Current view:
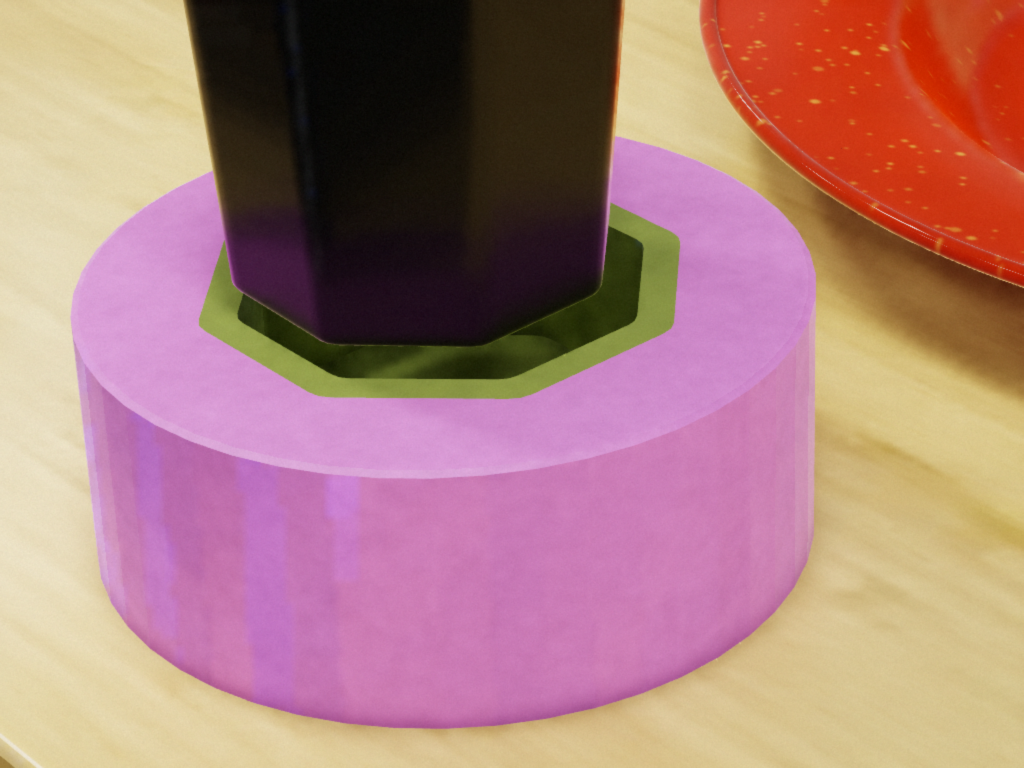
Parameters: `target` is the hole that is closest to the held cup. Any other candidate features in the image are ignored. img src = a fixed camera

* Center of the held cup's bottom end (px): (423, 255)
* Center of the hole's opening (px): (443, 280)
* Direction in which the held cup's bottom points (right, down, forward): [0.03, 0.85, 0.53]
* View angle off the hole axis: 62°
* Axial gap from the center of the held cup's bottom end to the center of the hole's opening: 4.6 mm
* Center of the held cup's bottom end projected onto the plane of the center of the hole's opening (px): (424, 284)
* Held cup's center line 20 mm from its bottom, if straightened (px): (415, 123)
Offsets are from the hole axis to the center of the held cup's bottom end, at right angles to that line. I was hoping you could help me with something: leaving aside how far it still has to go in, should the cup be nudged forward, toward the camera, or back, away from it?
back
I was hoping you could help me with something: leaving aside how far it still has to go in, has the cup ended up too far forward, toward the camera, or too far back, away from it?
forward
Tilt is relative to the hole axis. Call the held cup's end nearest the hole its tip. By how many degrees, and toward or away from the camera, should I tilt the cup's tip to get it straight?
2 degrees, toward the camera.
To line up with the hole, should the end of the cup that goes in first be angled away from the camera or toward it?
toward
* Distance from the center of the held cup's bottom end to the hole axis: 2.8 mm
